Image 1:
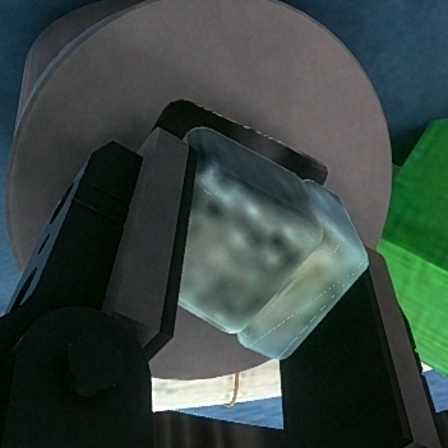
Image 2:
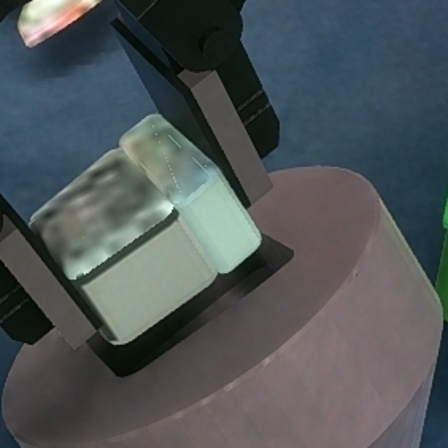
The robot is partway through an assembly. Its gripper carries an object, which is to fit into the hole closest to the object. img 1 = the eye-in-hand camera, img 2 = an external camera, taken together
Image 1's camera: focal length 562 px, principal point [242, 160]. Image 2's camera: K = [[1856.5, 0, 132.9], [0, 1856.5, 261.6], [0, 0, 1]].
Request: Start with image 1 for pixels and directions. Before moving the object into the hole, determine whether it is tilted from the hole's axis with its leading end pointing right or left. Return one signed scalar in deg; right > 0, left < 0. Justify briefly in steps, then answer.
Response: Leading end at [234, 206]
20 mm back along its center line: [248, 269]
If it were straight, that would be at [277, 240]
The difference has a component of 26.2 px left
At about 6.17 px/mm, that's 26.2 / 6.17 = 4.2 mm
Its back end leans asin(4.2 / 20) = 12° that way, so its leading end points right
Answer: 12

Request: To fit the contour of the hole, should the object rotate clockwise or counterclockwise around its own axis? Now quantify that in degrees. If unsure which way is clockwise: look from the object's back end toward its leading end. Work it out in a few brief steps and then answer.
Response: Across its leading end, its midline runs from [196, 254] to [275, 154]
Matched to the hole, that would run from [199, 256] to [272, 152]
So it's rolled about 3° clockwise
Answer: 3° counterclockwise

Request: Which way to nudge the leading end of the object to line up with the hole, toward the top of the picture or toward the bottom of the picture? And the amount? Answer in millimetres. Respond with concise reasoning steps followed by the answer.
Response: Leading end at [234, 206], hole at [222, 196]
Gap along the axis ≈ 6.8 mm
Pushed straight in, it lands at [223, 197]
Its miss has a component of 0.6 px toward the bottom of the picture
Scale that way ≈ 4.94 px/mm
Offset = 0.6 / 4.94 = 0.1 mm
Answer: 0.1 mm up

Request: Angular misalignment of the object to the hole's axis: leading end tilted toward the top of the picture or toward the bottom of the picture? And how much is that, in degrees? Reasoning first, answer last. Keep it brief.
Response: Leading end at [234, 206]
20 mm back along its center line: [248, 269]
If it were straight, that would be at [277, 240]
The difference has a component of 28.3 px toward the bottom of the picture
At about 6.22 px/mm, that's 28.3 / 6.22 = 4.5 mm
Its back end leans asin(4.5 / 20) = 13° that way, so its leading end points toward the top of the picture
Answer: 13° up

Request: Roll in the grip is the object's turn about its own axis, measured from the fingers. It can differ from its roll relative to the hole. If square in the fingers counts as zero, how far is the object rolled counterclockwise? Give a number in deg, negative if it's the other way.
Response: -1
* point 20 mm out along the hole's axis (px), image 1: [259, 226]
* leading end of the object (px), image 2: [165, 267]
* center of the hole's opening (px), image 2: [183, 297]
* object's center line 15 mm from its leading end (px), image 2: [127, 214]
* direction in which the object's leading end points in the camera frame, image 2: [0.45, 0.62, 0.64]
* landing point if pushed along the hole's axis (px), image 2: [184, 296]
